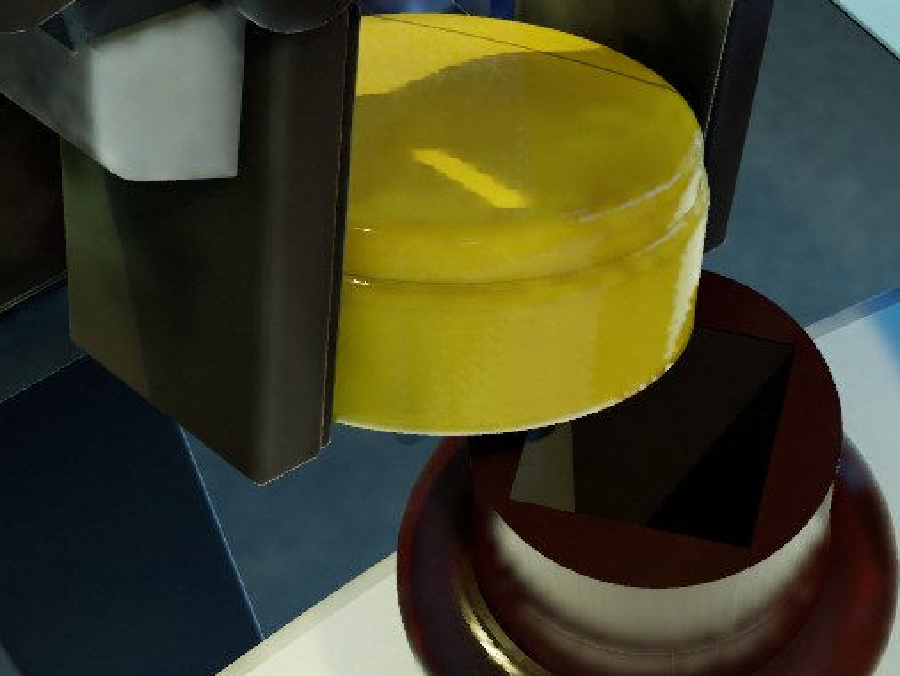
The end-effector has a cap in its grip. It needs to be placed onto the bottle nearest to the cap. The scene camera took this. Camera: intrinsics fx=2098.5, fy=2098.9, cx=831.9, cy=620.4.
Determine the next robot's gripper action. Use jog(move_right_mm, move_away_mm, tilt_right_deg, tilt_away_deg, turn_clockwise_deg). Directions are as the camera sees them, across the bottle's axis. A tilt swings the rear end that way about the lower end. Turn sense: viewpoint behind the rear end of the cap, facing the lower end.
jog(17.0, -3.1, -4, -27, 0)
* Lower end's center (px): (445, 298)
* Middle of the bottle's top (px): (657, 420)
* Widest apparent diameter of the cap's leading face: 508 px
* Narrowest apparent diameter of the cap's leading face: 249 px
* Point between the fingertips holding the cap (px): (416, 304)
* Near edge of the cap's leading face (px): (450, 435)
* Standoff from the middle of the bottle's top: 15 mm
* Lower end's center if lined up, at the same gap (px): (660, 324)
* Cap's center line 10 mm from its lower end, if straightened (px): (436, 224)
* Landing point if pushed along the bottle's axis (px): (458, 397)
